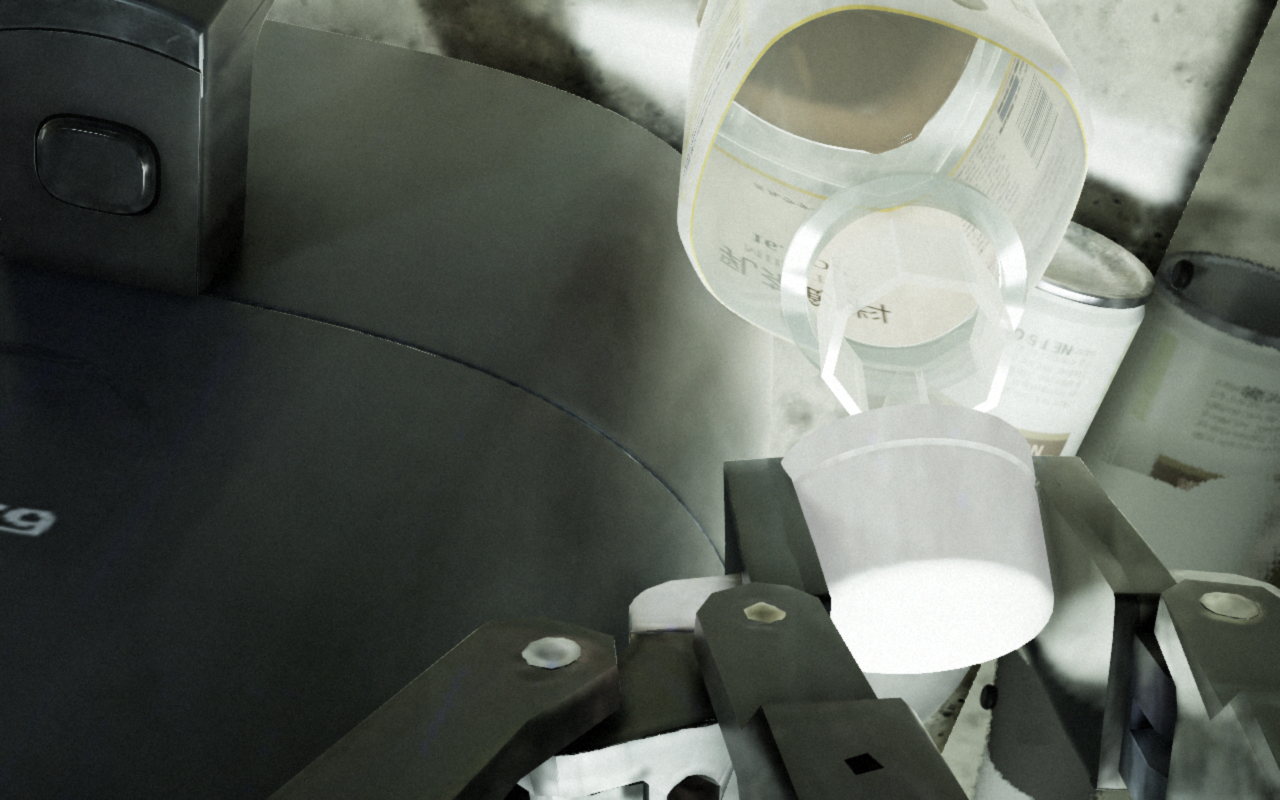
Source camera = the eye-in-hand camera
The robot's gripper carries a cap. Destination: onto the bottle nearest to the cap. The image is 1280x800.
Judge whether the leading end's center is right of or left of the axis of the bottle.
left

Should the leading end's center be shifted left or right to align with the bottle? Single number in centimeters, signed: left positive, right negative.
-0.43

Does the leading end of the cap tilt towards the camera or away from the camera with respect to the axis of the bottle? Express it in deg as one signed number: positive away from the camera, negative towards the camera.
-28

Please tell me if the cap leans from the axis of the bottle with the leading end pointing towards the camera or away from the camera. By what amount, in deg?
towards, 28 degrees

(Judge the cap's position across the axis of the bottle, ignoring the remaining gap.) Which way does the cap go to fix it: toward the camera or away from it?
Toward the camera, 5.7 mm.

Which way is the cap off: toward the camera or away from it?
Away from the camera, 5.7 mm.

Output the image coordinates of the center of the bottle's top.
(918, 359)

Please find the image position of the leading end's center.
(902, 470)

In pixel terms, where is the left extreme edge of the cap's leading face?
(778, 487)

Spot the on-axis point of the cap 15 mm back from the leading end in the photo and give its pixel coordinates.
(917, 588)

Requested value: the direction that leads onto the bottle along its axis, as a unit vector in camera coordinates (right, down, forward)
[0.07, -0.49, 0.87]

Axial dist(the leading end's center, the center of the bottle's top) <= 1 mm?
no

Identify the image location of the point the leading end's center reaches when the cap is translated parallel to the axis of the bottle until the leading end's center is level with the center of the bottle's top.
(891, 405)

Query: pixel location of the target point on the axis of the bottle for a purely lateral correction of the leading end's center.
(931, 422)
